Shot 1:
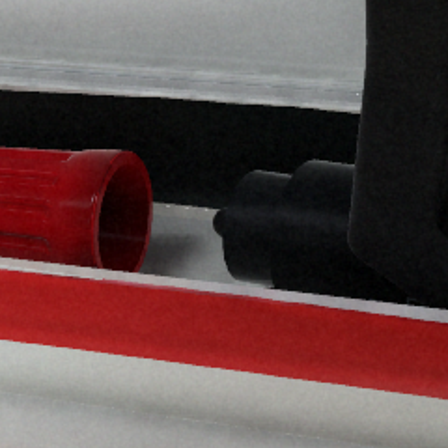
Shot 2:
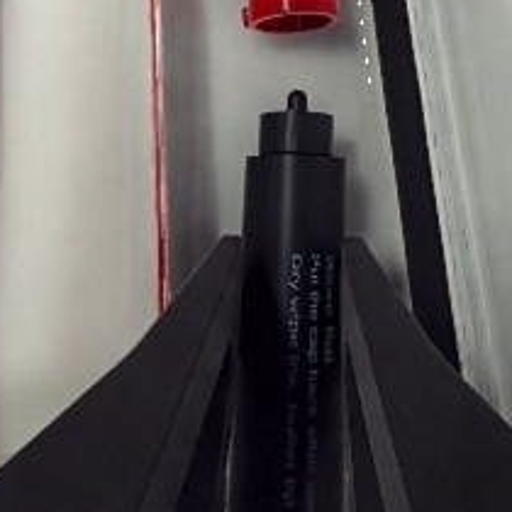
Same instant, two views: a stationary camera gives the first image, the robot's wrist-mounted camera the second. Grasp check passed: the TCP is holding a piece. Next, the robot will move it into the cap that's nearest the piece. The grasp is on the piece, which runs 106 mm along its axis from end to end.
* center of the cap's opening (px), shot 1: (124, 222)
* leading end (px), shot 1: (214, 220)
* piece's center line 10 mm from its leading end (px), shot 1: (286, 232)
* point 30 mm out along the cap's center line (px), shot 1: (349, 246)
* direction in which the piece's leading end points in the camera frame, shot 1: [-0.85, -0.16, 0.50]
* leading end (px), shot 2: (297, 88)
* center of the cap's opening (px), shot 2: (294, 23)
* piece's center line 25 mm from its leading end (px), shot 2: (293, 233)
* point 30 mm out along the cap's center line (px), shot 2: (307, 184)
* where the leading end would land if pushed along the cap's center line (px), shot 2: (292, 21)
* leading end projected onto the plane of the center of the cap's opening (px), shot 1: (119, 210)
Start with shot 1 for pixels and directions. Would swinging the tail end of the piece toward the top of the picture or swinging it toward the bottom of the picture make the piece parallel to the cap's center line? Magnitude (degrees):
2.8° up
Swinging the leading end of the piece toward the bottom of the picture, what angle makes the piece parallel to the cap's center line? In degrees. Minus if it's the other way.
2.8
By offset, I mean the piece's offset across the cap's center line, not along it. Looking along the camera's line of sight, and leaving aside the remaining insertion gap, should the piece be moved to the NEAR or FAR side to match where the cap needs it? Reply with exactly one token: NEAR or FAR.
FAR
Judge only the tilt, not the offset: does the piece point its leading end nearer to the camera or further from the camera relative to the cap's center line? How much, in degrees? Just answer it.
6.2° further
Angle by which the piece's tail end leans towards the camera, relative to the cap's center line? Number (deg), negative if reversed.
6.2
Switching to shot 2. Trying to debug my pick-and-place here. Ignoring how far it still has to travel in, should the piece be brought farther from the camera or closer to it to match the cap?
Farther
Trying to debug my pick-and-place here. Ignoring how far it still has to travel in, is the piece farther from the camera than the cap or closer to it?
Closer
